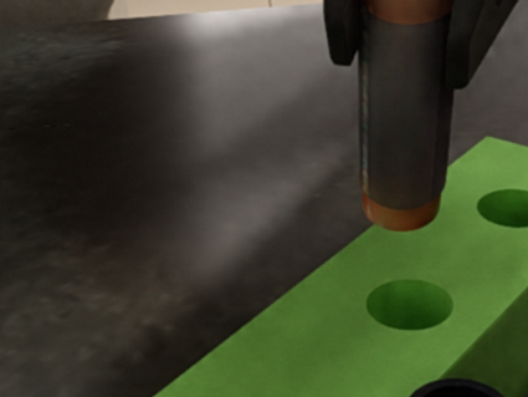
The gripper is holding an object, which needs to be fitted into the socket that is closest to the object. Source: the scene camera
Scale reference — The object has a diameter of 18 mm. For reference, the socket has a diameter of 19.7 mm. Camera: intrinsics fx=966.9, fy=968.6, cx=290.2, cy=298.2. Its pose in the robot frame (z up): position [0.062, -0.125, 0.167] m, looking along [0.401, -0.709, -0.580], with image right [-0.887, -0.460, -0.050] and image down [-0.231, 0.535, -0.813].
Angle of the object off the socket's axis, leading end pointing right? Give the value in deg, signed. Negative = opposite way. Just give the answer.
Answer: -1
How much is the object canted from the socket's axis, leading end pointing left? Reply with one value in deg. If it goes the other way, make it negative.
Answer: 1
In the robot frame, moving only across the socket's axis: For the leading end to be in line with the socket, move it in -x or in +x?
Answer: -x
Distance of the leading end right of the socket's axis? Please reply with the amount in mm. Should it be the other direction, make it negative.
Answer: -2
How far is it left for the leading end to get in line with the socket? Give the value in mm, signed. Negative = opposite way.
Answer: -2
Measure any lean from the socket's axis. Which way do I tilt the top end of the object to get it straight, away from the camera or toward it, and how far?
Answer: Away from the camera, 15 degrees
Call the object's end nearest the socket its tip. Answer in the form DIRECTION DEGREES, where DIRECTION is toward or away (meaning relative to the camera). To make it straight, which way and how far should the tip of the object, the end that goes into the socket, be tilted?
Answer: toward 15
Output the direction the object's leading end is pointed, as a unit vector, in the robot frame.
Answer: [0.11, -0.23, -0.97]
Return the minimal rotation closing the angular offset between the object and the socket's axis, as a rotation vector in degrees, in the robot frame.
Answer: [13, 6, 0]
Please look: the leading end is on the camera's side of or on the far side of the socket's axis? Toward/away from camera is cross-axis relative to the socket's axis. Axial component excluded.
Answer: far side
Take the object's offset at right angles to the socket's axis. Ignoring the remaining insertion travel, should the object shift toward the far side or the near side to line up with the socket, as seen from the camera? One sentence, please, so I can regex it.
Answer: It should shift toward the near side.
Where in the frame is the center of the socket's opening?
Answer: (409,303)
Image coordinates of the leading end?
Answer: (401,205)
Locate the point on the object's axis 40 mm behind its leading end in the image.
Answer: (407,48)
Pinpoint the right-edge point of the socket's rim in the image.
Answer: (453,304)
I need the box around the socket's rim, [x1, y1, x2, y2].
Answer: [366, 279, 453, 330]
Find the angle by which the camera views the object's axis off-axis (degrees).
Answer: 45°
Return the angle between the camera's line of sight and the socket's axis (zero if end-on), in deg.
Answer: 54°
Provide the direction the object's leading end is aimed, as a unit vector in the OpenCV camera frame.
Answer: [0.06, 0.64, 0.77]
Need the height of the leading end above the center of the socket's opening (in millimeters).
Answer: 25 mm
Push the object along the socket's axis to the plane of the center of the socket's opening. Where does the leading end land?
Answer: (399,300)
